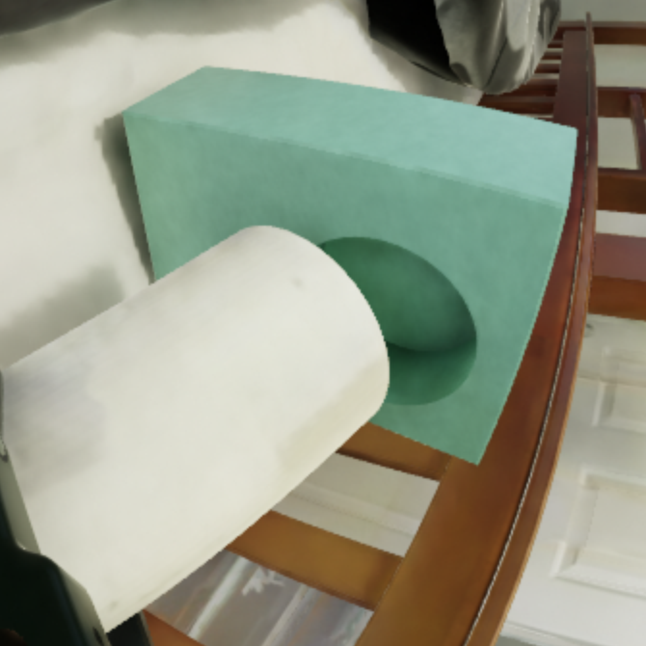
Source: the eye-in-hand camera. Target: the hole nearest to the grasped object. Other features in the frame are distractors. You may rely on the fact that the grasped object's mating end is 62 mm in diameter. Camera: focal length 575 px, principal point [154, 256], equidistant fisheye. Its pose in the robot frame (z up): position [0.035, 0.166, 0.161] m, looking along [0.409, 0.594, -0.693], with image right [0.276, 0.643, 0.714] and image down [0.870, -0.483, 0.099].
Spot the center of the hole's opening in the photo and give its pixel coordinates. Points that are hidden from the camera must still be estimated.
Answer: [377, 328]
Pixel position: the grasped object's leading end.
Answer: [298, 329]
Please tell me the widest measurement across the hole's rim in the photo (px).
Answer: 206 px
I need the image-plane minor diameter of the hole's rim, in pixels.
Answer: 148 px
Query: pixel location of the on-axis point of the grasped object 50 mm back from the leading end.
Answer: [151, 435]
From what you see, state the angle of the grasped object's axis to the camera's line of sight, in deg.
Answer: 57°
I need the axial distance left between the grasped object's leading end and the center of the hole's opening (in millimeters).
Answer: 21 mm
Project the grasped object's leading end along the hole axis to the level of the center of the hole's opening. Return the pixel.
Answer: [331, 285]
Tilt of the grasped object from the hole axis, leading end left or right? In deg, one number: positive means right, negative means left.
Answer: 13
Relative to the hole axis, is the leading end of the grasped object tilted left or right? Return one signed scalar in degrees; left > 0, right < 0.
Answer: -13
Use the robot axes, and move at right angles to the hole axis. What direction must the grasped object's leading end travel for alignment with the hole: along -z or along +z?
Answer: +z
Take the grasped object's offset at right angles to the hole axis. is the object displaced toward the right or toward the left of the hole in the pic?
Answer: toward the left
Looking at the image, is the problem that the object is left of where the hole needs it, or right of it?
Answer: It's left of it.
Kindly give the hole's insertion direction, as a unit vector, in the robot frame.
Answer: [-0.05, 1.00, 0.00]
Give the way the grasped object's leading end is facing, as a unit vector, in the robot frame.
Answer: [0.00, 0.97, 0.23]
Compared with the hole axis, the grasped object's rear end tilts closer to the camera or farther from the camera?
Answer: Farther
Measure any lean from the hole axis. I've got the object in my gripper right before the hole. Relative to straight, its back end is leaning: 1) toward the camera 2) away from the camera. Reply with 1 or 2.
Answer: 2
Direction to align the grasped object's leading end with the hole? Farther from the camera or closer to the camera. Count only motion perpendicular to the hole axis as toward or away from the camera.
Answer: Farther
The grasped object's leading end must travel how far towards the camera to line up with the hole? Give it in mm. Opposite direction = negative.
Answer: -4
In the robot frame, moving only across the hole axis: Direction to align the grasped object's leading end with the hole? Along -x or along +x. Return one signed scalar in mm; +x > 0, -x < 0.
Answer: 14
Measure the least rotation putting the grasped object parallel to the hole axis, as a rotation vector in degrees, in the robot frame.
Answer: [-13, -1, 3]
